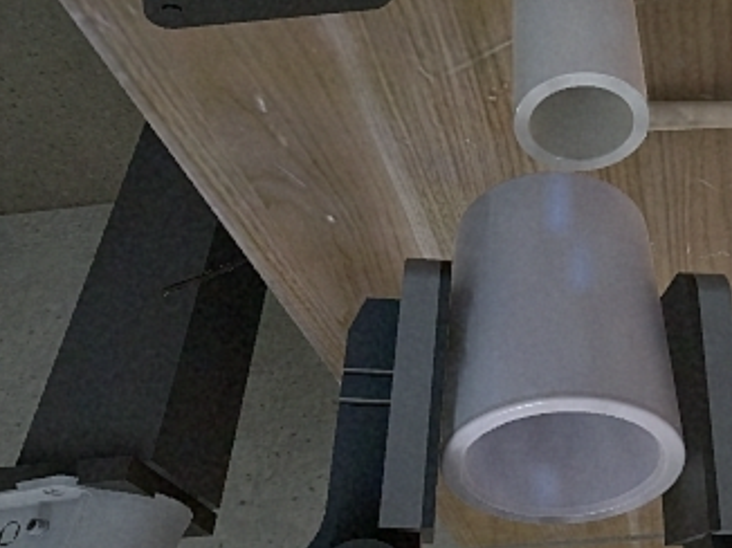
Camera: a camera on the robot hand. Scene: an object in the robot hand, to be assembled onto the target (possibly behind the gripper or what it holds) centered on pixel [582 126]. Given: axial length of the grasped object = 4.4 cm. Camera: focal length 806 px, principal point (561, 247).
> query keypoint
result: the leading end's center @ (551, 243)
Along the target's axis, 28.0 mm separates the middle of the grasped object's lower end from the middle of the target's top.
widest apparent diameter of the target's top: 137 px
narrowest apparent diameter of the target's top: 97 px
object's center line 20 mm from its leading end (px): (556, 333)
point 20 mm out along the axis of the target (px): (587, 204)
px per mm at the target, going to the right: 5.1
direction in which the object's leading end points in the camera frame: [-0.05, -0.71, 0.70]
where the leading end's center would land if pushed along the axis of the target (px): (547, 129)
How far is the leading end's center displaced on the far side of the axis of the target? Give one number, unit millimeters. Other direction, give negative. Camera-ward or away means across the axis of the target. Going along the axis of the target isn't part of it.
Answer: 0.4
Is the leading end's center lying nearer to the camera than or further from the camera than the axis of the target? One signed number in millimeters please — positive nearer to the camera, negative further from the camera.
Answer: -0.4
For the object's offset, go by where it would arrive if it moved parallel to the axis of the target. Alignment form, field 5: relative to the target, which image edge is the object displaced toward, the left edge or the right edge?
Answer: Left edge
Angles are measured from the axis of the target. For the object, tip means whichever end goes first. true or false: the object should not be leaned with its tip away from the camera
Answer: true
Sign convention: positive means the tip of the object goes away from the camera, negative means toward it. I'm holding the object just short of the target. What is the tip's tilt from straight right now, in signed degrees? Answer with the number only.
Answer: 8
